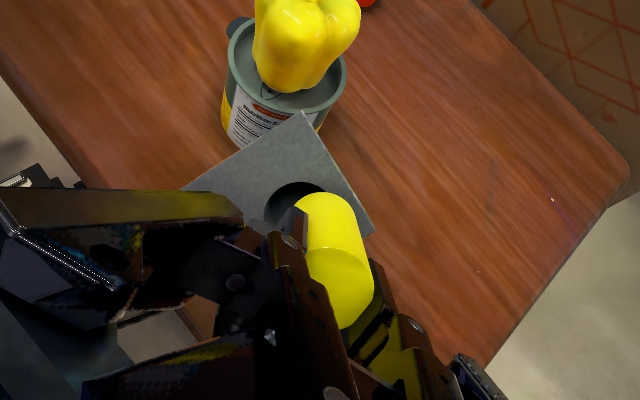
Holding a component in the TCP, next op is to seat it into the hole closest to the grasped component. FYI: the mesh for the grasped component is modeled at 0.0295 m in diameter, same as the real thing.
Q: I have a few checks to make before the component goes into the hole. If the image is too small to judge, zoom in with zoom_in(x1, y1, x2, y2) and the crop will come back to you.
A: zoom_in(200, 120, 430, 350)
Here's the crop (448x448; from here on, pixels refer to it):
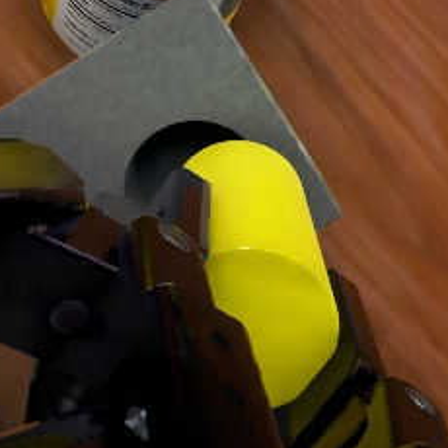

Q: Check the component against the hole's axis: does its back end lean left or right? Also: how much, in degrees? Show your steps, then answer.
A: Leading end at (237, 203)
50 mm back along its center line: (244, 309)
If it were straight, that would be at (247, 285)
The difference has a component of 2.2 px left
At about 6.06 px/mm, that's 2.2 / 6.06 = 0.4 mm
Its back end leans asin(0.4 / 50) = 0° that way
So: 0 degrees

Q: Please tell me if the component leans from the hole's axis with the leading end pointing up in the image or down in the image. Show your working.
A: Leading end at (237, 203)
50 mm back along its center line: (244, 309)
If it were straight, that would be at (247, 285)
The difference has a component of 24.9 px down in the image
At about 5.72 px/mm, that's 24.9 / 5.72 = 4.4 mm
Its back end leans asin(4.4 / 50) = 5° that way, so its leading end points up in the image
So: up

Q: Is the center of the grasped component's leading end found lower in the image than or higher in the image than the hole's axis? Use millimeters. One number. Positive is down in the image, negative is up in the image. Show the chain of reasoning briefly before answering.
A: Leading end at (237, 203), hole at (195, 190)
Gap along the axis ≈ 2.9 mm
Pushed straight in, it lands at (236, 200)
Its miss has a component of 9.9 px down in the image
Scale that way ≈ 4.35 px/mm
Offset = 9.9 / 4.35 = 2.3 mm
So: +2.3

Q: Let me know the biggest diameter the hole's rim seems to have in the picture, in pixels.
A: 143 px

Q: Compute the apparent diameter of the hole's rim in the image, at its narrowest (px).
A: 137 px

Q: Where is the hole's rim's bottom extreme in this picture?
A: (196, 259)

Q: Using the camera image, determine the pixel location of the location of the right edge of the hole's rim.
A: (267, 190)

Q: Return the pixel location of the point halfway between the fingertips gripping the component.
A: (236, 268)

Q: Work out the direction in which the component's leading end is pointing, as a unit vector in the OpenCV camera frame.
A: [-0.02, -0.30, 0.95]
